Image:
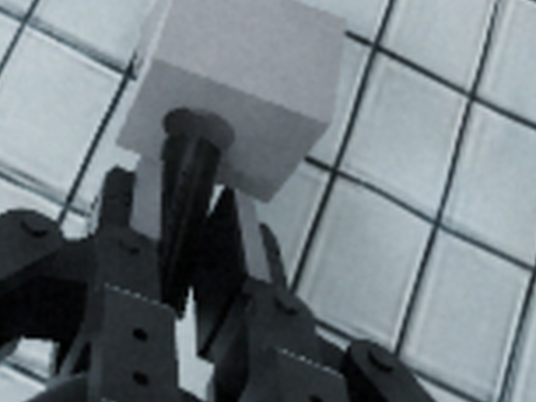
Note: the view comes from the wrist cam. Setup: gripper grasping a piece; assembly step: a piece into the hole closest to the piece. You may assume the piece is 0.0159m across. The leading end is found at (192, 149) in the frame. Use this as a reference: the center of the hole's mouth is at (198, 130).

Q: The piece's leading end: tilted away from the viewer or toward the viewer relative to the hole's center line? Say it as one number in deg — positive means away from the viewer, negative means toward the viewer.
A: -6

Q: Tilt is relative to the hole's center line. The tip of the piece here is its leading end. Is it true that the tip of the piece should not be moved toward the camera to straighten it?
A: Yes

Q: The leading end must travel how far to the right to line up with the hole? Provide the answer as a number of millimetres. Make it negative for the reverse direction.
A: 0.2

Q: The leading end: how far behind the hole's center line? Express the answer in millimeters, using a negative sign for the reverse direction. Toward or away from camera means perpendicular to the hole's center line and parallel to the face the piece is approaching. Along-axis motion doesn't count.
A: 6.3

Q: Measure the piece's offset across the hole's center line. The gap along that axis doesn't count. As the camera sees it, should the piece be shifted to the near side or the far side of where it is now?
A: the near side

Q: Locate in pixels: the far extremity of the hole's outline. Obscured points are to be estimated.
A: (193, 150)

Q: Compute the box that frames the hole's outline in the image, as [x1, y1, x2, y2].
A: [162, 106, 235, 152]

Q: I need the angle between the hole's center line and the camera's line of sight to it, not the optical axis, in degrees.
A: 55°

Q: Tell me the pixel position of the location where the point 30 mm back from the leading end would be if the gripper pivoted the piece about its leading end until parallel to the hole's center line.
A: (164, 254)

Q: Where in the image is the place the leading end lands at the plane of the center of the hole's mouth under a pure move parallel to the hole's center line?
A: (194, 143)
